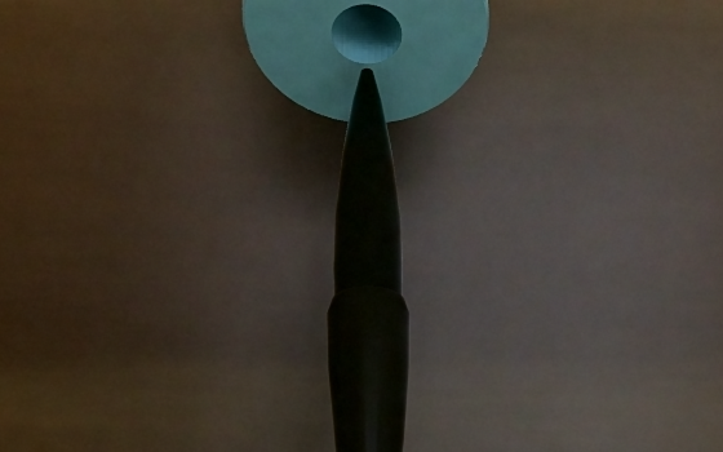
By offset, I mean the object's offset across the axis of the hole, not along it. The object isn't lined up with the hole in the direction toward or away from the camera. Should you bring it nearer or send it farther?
Nearer
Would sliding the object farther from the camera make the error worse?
Yes
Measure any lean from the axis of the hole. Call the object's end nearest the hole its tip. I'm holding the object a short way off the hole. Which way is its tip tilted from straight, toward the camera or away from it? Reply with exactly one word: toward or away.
toward
